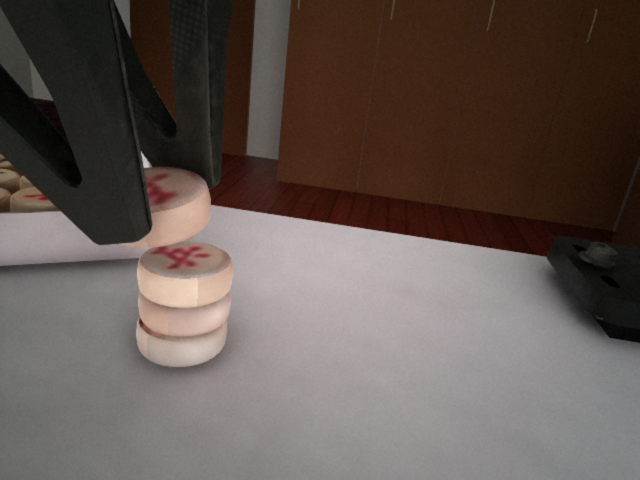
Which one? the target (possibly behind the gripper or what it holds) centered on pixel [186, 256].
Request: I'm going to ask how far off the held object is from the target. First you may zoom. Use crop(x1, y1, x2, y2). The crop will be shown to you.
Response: crop(30, 100, 300, 370)
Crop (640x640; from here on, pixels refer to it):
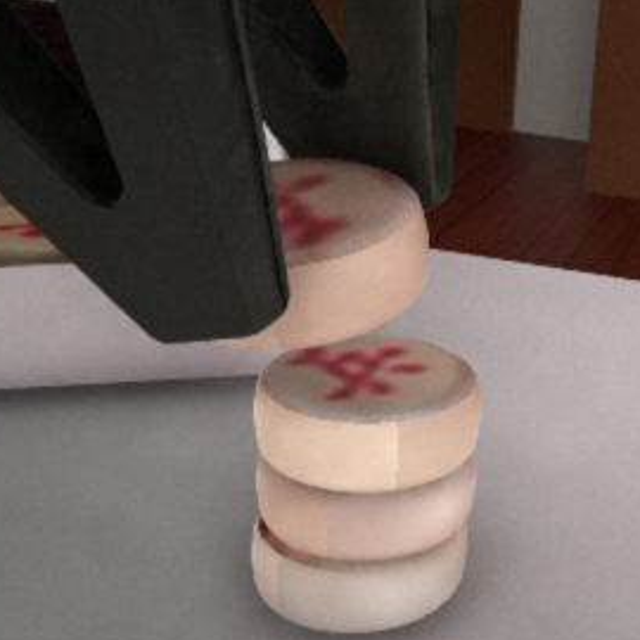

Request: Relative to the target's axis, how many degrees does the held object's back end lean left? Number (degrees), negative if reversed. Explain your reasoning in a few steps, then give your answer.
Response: Leading end at (302, 290)
10 mm back along its center line: (288, 204)
If it were straight, that would be at (301, 198)
The difference has a component of 13.5 px left
At about 10.42 px/mm, that's 13.5 / 10.42 = 1.3 mm
Its back end leans asin(1.3 / 10) = 7° that way, so its leading end points right
Answer: 7

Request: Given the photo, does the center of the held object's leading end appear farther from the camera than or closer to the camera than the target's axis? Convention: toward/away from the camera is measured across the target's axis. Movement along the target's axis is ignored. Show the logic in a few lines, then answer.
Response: Leading end at (302, 290), target at (370, 371)
Gap along the axis ≈ 15.2 mm
Pushed straight on, it lands at (304, 419)
Its miss has a component of 46.7 px closer to the camera
Scale that way ≈ 3.76 px/mm
Offset = 46.7 / 3.76 = 12.4 mm
Answer: closer

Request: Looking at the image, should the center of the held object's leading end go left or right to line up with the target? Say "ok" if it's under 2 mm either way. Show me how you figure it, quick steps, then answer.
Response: Leading end at (302, 290), target at (370, 371)
Gap along the axis ≈ 15.2 mm
Pushed straight on, it lands at (304, 419)
Its miss has a component of 66.1 px left
Scale that way ≈ 9.03 px/mm
Offset = 66.1 / 9.03 = 7.3 mm
Answer: right

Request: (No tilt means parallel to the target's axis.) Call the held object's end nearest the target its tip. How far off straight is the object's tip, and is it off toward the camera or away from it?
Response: 8°, away from the camera

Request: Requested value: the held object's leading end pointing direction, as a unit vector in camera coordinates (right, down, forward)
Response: [-0.02, 0.85, 0.53]
